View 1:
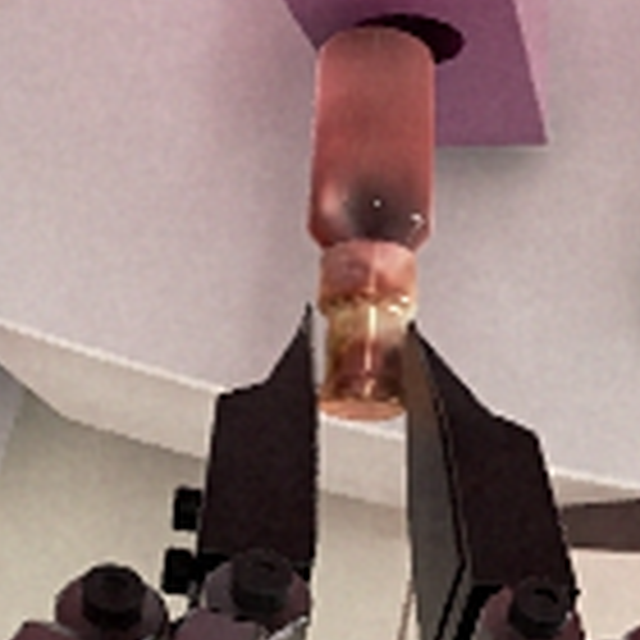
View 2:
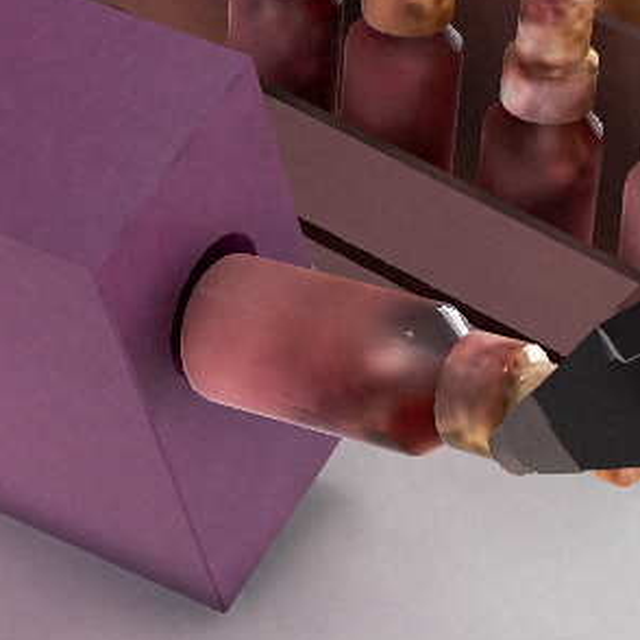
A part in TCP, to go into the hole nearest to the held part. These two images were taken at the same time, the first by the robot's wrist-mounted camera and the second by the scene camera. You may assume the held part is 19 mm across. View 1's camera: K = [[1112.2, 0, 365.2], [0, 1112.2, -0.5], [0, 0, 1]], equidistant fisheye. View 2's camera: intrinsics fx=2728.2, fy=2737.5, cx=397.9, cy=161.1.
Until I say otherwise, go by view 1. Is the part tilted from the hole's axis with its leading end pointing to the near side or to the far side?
far side
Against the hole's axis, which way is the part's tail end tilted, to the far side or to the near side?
near side
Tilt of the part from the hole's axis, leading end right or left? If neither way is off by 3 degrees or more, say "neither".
neither
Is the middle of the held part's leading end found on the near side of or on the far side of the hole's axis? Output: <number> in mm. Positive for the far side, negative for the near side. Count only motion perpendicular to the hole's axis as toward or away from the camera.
-2.4
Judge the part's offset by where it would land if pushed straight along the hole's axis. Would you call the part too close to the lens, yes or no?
Yes
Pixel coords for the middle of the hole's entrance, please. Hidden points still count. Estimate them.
[405, 41]
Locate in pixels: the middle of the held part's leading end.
[376, 53]
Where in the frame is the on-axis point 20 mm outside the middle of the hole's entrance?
[398, 155]
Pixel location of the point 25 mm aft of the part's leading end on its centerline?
[370, 193]
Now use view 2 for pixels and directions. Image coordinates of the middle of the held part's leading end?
[216, 323]
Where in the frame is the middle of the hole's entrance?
[215, 306]
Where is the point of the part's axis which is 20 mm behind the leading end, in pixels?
[352, 358]
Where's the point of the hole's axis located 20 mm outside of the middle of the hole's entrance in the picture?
[348, 359]
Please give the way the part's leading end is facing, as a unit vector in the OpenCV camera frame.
[-0.86, -0.18, 0.48]
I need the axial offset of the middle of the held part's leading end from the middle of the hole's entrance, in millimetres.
3.6
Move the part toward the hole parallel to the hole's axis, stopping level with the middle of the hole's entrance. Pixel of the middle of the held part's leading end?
[193, 314]
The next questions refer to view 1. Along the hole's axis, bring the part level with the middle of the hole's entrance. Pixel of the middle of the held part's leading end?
[377, 33]
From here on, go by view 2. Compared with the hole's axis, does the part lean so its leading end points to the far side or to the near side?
far side
